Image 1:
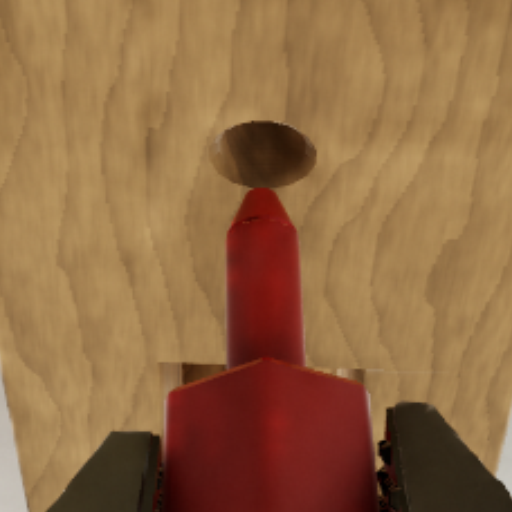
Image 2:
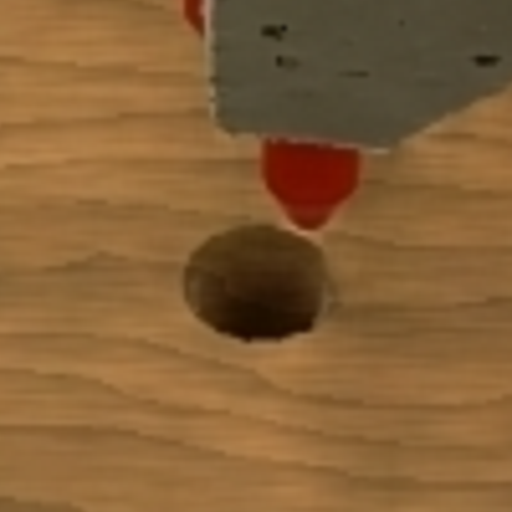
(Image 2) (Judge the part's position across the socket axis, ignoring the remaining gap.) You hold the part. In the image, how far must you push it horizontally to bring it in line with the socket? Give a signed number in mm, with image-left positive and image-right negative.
+3.1 mm
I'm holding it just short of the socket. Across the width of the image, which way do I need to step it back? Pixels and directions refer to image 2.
To the left.
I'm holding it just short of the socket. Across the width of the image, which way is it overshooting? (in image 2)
To the right.
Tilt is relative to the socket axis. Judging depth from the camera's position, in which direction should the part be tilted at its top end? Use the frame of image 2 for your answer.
Away from the camera's position
